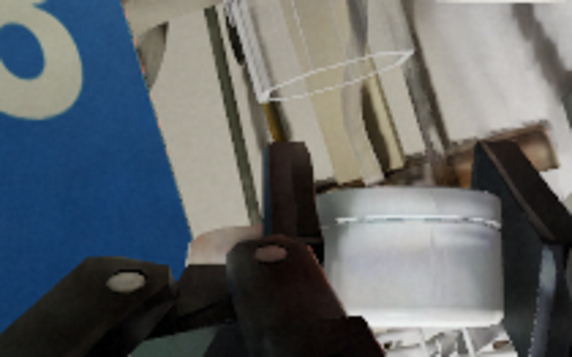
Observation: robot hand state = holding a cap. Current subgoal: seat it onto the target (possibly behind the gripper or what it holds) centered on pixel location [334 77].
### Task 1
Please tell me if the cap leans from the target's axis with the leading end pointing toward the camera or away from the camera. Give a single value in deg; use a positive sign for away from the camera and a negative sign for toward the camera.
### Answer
+9

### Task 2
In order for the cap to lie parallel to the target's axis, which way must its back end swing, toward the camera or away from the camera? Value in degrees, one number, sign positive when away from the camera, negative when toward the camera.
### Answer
+9

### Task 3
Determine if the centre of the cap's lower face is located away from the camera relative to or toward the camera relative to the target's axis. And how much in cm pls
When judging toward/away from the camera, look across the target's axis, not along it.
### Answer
Unclear from this view: somewhere between 0.50 cm toward and 0.90 cm away. I'd look again from closer, or from another side.
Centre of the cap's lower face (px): (400, 202)
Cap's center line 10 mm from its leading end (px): (402, 264)
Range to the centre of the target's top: 15.7 cm
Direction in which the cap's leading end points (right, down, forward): [0.00, -0.98, 0.20]
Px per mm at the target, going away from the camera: 0.9
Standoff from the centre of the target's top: 2.20 cm
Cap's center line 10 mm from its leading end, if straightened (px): (418, 262)
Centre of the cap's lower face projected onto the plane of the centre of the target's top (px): (361, 71)
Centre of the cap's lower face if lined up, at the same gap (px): (373, 210)
